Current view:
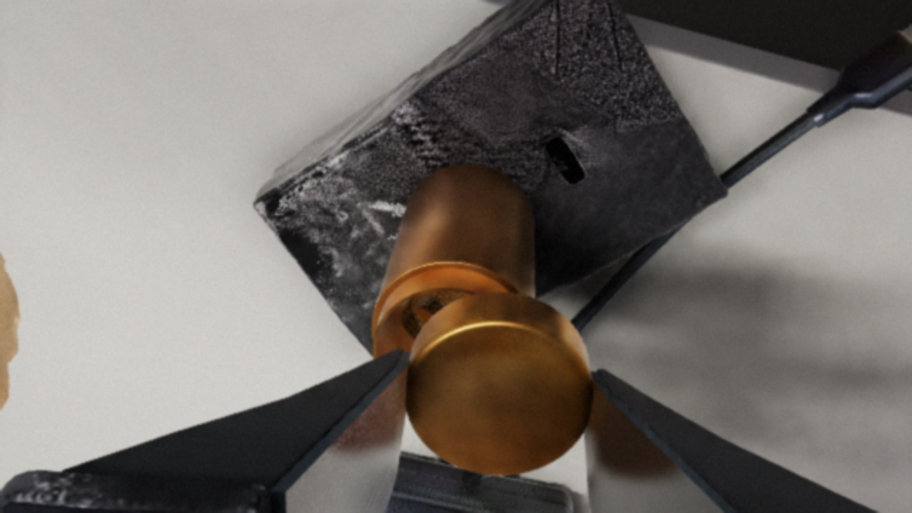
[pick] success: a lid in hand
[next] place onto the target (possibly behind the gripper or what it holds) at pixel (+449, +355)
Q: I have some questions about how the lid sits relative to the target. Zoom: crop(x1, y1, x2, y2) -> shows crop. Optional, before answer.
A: crop(250, 33, 730, 513)
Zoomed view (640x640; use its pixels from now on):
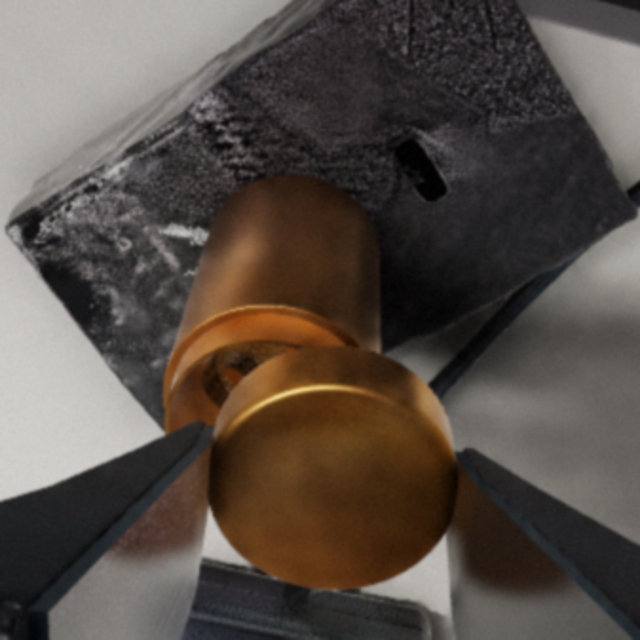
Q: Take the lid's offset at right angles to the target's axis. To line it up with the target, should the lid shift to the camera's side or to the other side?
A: the other side
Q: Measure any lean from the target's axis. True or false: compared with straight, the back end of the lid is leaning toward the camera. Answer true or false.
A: true
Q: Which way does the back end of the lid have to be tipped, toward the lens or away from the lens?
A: Away from the lens
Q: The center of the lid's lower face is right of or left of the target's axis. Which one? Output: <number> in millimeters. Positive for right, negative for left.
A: +9.6
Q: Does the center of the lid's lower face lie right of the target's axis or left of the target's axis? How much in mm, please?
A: Right, 9.6 mm
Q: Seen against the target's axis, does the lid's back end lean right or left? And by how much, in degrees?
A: Right, 0.9 degrees
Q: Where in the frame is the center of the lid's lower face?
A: (332, 450)
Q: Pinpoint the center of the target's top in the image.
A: (266, 429)
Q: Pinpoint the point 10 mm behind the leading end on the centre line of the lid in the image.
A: (331, 491)
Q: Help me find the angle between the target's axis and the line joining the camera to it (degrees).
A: 35.0 degrees
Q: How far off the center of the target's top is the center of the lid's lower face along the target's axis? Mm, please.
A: 7.1 mm
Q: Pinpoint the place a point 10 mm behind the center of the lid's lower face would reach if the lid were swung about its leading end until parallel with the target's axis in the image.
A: (329, 494)
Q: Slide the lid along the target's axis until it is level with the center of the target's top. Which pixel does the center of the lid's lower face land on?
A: (333, 421)
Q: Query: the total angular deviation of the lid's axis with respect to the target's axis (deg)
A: 3.0 degrees
